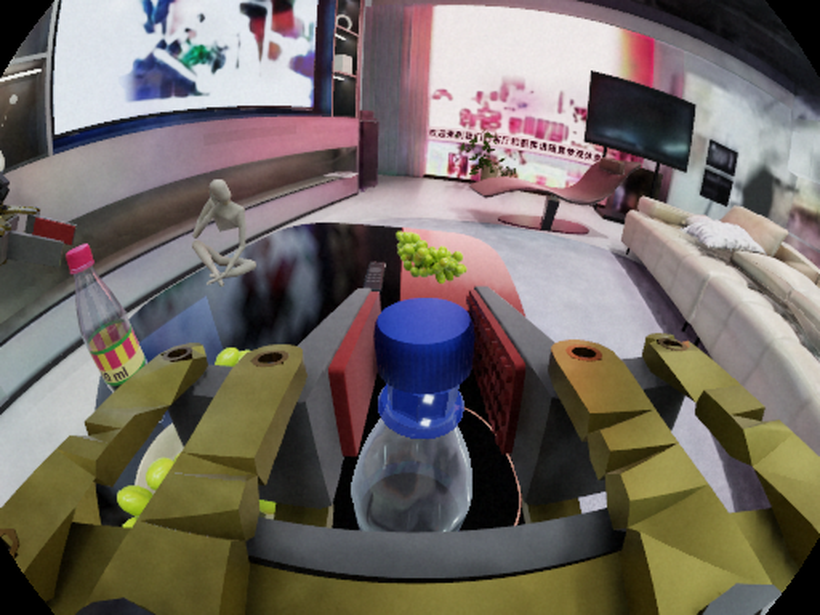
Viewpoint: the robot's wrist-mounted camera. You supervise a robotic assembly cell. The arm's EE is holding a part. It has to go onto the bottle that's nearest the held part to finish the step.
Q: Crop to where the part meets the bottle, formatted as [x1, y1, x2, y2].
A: [360, 280, 530, 450]
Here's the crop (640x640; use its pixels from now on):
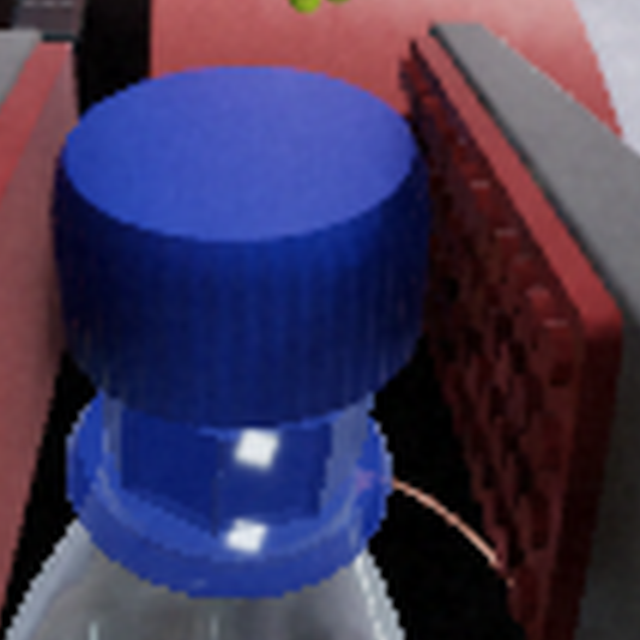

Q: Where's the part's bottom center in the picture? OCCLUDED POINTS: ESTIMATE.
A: (242, 308)

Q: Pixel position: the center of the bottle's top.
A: (241, 340)

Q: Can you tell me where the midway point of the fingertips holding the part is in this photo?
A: (237, 158)

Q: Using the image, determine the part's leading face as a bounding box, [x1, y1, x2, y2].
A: [61, 211, 423, 430]

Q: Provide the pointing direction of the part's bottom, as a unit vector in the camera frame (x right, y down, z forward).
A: [0.04, 0.89, 0.46]

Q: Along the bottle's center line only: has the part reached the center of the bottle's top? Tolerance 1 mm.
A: No

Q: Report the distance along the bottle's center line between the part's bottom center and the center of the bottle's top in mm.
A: 6.2 mm

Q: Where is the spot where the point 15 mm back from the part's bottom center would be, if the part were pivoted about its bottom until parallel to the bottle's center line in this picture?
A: (255, 159)

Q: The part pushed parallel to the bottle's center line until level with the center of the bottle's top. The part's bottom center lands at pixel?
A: (237, 362)

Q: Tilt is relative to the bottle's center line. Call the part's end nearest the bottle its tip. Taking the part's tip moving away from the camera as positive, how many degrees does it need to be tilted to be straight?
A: 3.0°

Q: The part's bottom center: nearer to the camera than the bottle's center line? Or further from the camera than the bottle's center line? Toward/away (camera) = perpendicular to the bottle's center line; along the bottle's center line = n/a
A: Nearer

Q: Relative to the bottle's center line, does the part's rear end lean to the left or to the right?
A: Left

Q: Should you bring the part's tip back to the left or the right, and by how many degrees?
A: The left, 5.1°

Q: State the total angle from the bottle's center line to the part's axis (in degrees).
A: 5.9 degrees
